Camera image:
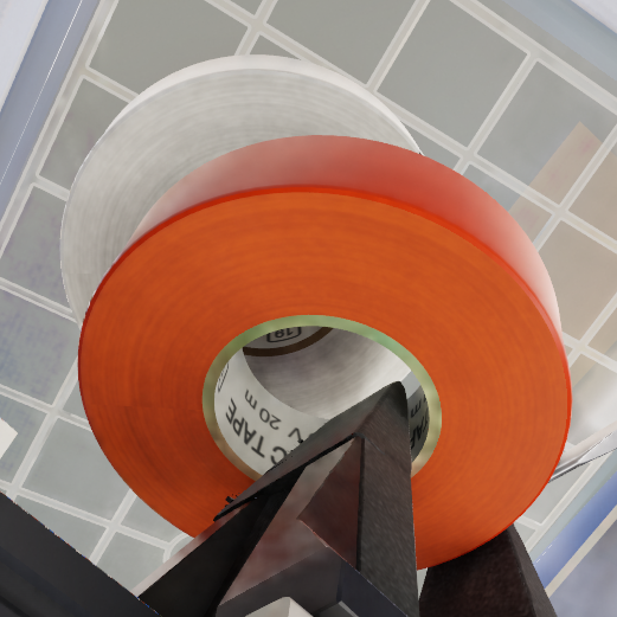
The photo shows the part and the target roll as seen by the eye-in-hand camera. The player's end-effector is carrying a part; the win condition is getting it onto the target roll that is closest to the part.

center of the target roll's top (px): [264, 272]
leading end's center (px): [336, 345]
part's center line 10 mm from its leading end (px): [328, 381]
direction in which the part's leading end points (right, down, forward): [0.07, -0.56, 0.82]
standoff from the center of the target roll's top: 21.9 mm
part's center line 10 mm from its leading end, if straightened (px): [340, 374]
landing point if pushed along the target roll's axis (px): [327, 294]
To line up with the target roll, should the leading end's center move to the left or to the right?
left
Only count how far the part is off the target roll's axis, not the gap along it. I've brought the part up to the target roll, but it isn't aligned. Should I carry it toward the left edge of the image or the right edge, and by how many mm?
The left edge, 11.6 mm
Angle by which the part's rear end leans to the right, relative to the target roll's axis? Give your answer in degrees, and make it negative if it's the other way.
-11.4
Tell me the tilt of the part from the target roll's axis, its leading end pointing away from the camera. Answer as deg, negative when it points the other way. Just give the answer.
-7.4
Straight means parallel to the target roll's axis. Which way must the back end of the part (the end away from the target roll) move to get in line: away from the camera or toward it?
Toward it
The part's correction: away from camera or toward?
Toward the camera.
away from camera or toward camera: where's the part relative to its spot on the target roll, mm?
away from camera, 5.5 mm
